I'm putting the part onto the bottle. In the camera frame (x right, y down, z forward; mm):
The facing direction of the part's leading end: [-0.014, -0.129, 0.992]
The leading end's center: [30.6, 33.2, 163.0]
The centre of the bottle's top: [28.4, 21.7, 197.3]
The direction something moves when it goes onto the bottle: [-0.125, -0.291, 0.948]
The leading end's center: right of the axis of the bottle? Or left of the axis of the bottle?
left

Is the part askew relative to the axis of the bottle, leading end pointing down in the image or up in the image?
down

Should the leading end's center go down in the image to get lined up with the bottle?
no

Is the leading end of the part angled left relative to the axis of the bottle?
no
